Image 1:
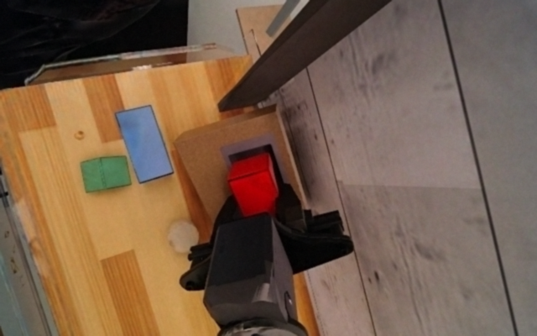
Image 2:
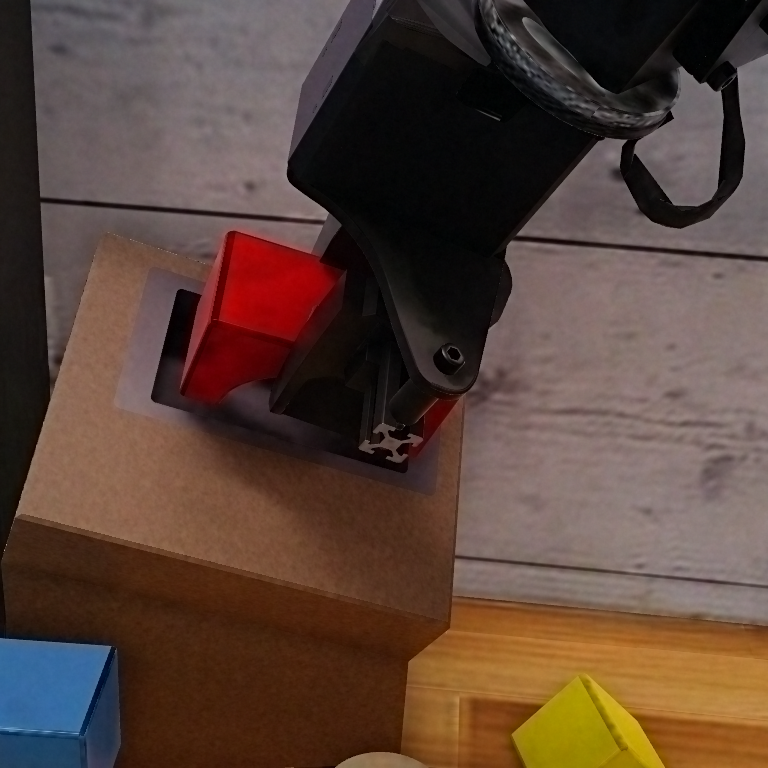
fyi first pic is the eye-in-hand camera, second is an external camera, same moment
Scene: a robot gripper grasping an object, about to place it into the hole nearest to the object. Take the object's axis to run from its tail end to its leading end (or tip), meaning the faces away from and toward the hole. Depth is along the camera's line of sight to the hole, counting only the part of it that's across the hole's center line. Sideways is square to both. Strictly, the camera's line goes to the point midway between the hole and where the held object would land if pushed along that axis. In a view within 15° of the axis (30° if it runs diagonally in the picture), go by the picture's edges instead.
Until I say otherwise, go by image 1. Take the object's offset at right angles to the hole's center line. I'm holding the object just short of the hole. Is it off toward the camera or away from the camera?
It's off away from the camera.
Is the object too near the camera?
No
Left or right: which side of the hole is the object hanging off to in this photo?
right
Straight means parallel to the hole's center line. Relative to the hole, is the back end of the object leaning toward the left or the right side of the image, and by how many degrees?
Toward the right side, 3 degrees
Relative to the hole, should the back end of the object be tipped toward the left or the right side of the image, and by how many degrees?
Toward the left side, 3 degrees
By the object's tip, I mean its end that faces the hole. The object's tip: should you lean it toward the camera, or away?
toward
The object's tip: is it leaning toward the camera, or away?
away
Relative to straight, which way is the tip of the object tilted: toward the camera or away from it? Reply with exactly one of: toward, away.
away
